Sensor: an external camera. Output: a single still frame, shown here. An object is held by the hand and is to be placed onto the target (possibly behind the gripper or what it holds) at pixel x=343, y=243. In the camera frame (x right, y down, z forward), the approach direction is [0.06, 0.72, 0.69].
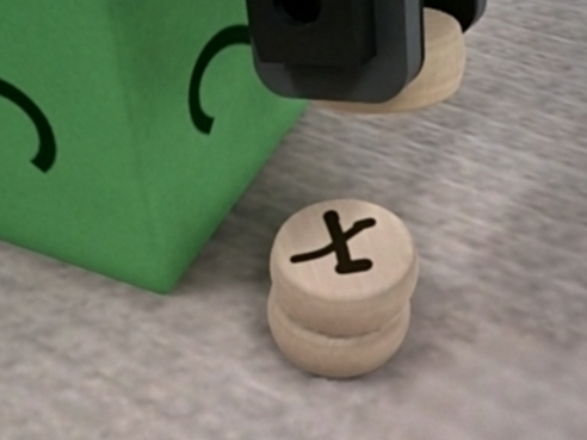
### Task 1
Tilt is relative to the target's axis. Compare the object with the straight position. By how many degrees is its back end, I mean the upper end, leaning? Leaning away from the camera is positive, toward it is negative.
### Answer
+17°

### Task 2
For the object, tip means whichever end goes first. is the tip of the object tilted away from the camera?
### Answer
no

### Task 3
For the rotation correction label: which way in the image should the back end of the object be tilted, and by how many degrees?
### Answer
Right, 2°

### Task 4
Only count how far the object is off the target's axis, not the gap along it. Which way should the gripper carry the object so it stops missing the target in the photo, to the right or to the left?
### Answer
It should carry it to the left.

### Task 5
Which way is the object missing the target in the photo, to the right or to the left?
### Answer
It's missing it to the right.

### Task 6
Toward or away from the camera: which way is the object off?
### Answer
Away from the camera

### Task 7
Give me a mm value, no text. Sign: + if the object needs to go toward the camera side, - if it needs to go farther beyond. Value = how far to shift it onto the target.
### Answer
6.1

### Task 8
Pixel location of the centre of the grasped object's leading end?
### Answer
[379, 89]

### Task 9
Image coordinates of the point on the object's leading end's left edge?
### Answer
[300, 92]

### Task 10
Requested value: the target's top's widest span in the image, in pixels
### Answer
140

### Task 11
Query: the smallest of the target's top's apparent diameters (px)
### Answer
99

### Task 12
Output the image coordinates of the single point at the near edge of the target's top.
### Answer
[342, 296]

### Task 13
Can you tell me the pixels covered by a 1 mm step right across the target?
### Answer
6.1

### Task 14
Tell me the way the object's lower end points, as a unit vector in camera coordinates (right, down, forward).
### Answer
[0.07, 0.89, 0.45]

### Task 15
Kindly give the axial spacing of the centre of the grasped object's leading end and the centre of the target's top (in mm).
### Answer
26.5

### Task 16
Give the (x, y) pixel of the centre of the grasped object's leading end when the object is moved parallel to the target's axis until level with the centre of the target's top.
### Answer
[375, 218]
